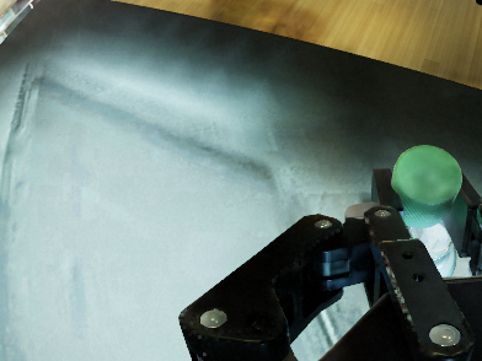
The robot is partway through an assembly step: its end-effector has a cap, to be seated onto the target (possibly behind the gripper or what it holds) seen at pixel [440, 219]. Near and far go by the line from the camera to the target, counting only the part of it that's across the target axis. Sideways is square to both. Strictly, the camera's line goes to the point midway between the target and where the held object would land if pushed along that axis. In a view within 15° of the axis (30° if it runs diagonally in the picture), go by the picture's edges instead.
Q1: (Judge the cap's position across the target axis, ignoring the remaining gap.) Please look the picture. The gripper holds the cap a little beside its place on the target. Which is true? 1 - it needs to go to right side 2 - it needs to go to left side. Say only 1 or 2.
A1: 1
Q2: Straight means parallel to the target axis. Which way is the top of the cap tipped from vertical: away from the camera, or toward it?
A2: away
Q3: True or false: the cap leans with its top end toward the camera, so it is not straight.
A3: False
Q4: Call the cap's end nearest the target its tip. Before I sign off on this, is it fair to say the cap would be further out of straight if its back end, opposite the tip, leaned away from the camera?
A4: Yes
